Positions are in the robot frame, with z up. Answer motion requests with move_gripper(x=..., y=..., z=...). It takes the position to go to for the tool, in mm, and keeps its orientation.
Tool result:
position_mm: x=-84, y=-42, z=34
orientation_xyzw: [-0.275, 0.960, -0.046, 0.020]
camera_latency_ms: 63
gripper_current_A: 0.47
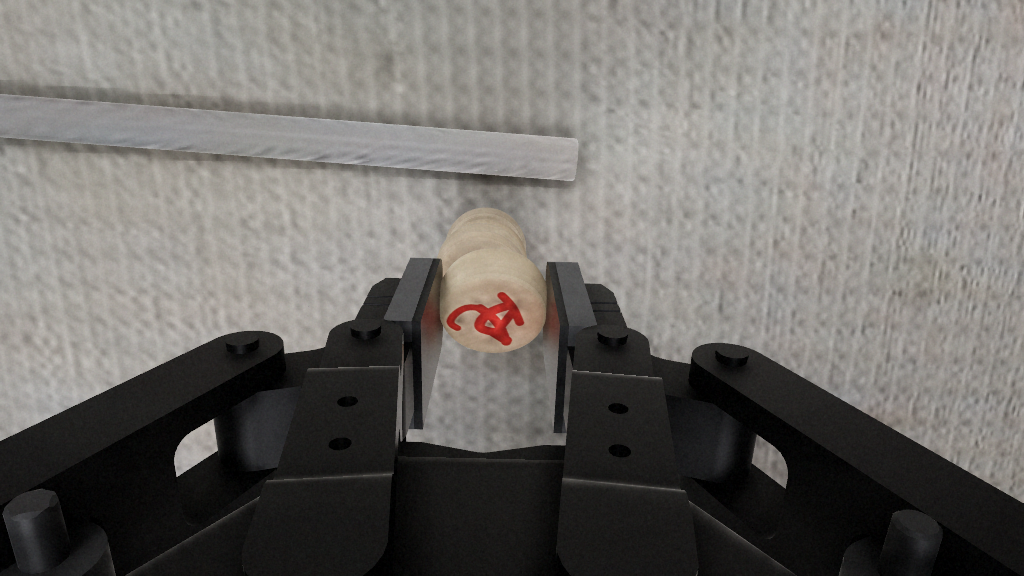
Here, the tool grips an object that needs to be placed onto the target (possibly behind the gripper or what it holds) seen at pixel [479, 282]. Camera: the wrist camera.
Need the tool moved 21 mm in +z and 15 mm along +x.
move_gripper(x=-69, y=-42, z=55)
